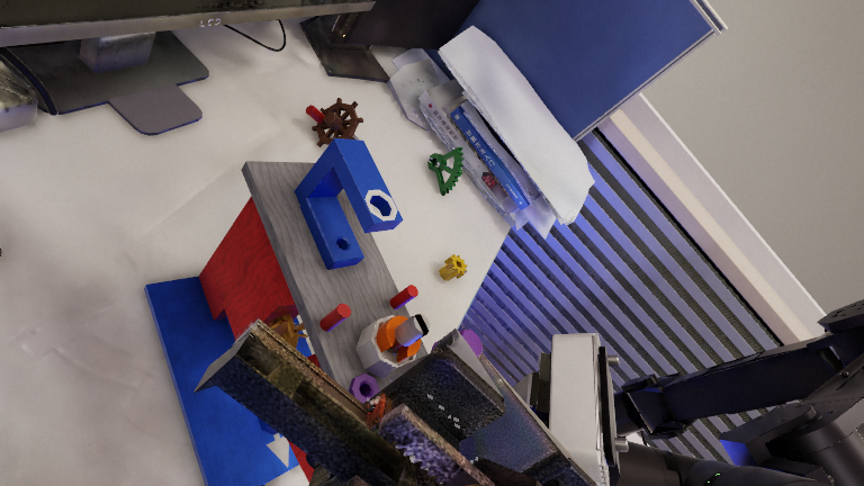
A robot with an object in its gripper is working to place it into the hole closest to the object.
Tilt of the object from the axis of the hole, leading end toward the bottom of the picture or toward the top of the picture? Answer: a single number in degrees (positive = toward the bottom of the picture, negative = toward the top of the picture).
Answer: -4

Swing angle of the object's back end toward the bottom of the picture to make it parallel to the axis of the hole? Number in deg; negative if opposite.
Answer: -4

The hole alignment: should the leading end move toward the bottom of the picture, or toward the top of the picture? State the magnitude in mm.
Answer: Up, 0.7 mm
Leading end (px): x=390, y=377
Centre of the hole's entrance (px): x=366, y=389
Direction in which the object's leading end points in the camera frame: [-0.66, 0.43, 0.62]
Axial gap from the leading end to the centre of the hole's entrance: 27.9 mm
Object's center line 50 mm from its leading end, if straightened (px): x=448, y=345
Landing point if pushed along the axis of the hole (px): x=363, y=392
